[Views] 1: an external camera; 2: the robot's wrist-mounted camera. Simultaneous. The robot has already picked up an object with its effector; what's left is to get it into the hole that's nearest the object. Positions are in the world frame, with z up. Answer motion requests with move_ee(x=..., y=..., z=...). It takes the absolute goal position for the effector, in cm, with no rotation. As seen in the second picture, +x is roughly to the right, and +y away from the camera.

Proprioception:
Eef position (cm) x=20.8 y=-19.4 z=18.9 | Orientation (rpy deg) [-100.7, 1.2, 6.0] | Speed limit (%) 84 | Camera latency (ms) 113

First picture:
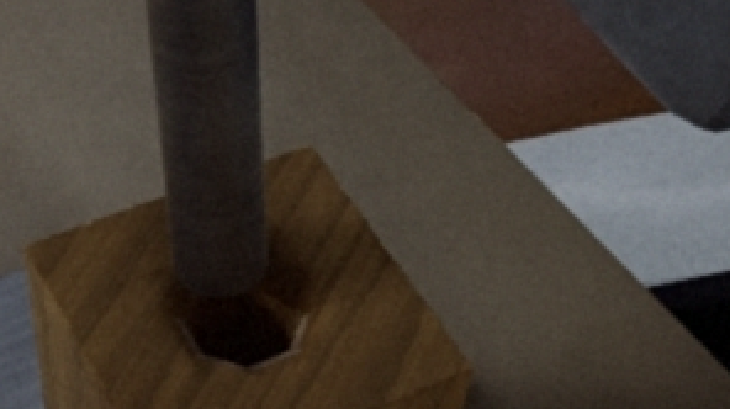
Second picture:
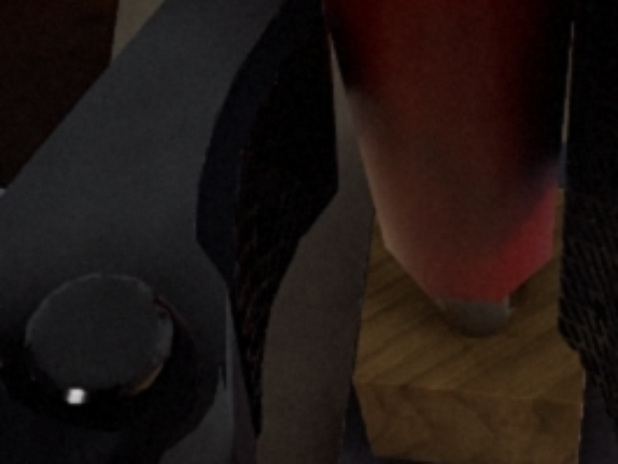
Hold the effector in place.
move_ee(x=20.8, y=-19.4, z=18.9)
